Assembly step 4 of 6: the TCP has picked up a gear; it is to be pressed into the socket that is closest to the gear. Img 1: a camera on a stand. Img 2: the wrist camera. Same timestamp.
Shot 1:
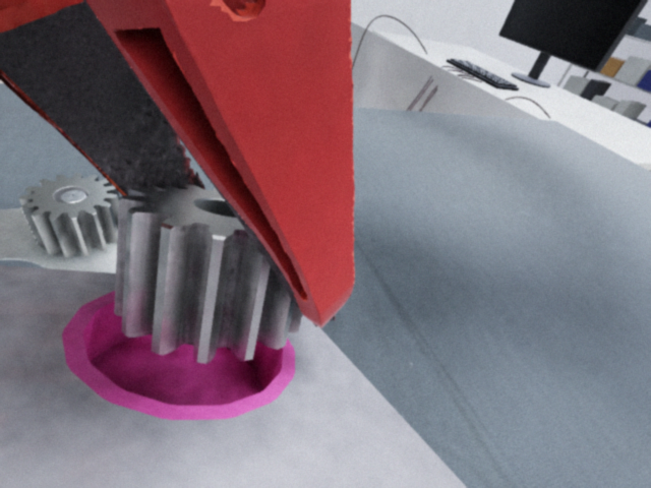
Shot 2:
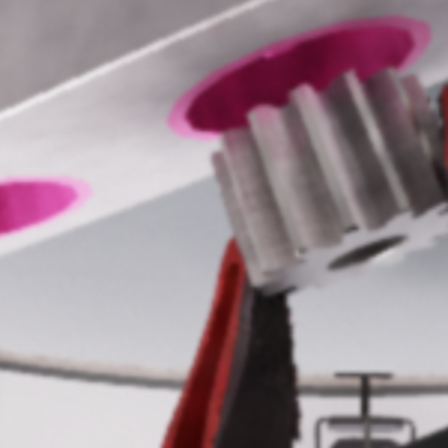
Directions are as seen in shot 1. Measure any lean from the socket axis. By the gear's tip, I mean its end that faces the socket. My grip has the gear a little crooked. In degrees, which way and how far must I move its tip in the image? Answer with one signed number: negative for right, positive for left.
7.9°
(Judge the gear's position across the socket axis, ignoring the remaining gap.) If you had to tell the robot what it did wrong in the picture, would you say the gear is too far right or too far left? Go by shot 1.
I'd say it's too far right.
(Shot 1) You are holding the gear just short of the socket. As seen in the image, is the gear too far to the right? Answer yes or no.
Yes
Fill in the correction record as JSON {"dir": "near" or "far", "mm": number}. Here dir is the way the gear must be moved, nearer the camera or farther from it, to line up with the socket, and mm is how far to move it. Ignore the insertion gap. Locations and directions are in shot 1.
{"dir": "near", "mm": 1.0}
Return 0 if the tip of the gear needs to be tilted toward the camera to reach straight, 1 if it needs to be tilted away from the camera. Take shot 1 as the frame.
0
